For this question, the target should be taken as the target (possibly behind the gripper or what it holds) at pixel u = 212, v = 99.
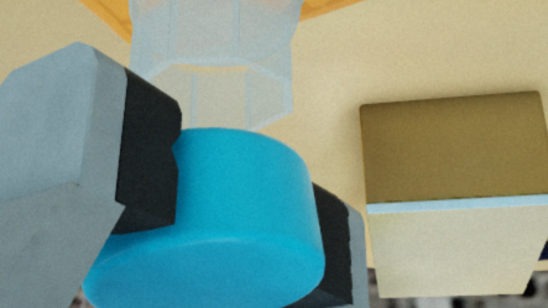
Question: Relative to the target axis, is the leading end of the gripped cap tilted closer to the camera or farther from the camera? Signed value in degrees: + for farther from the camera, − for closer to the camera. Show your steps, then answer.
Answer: If it were straight, the gripped cap would be seen about 67° from end-on
It's seen about 63° from end-on
Its back end leans 67 - 63 = 4° closer to the camera, so its leading end points farther from the camera
Final answer: 4

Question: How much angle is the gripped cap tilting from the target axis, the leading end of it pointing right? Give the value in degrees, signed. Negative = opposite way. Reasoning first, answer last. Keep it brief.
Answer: Leading end at (196, 183)
10 mm back along its center line: (202, 251)
If it were straight, that would be at (193, 254)
The difference has a component of 8.5 px right
At about 7.68 px/mm, that's 8.5 / 7.68 = 1.1 mm
Its back end leans asin(1.1 / 10) = 6° that way, so its leading end points left
Final answer: -6

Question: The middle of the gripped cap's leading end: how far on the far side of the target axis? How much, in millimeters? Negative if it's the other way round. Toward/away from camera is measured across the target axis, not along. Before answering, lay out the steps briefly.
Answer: Leading end at (196, 183), target at (212, 99)
Gap along the axis ≈ 15.1 mm
Pushed straight on, it lands at (200, 87)
Its miss has a component of 11.7 px closer to the camera
Scale that way ≈ 3.29 px/mm
Offset = 11.7 / 3.29 = 3.6 mm
Final answer: -3.6
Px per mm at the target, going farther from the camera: 3.2
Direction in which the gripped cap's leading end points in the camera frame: [-0.09, -0.83, 0.56]
